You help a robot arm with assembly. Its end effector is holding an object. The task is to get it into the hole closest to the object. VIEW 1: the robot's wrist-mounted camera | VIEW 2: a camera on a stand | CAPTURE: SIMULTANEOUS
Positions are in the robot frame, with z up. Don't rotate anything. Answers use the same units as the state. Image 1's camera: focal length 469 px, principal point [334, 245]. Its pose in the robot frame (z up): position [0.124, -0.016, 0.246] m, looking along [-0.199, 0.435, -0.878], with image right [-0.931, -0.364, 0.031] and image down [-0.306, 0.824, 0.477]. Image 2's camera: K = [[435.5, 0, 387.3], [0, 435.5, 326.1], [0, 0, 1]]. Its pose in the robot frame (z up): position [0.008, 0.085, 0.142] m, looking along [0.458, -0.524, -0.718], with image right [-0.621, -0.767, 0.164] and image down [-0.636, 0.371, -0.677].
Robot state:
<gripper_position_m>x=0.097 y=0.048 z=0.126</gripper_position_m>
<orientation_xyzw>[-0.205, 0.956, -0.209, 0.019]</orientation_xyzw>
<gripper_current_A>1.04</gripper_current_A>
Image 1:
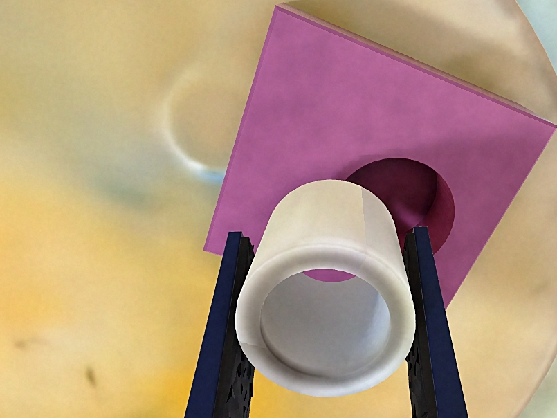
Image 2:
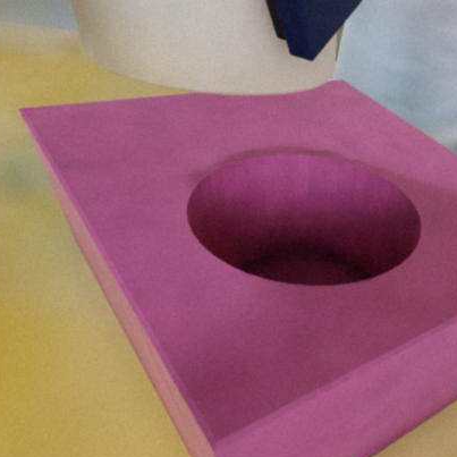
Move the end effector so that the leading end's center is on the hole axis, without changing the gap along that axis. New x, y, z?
x=0.075 y=0.041 z=0.126

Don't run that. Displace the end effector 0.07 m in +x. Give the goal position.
x=0.167 y=0.048 z=0.126
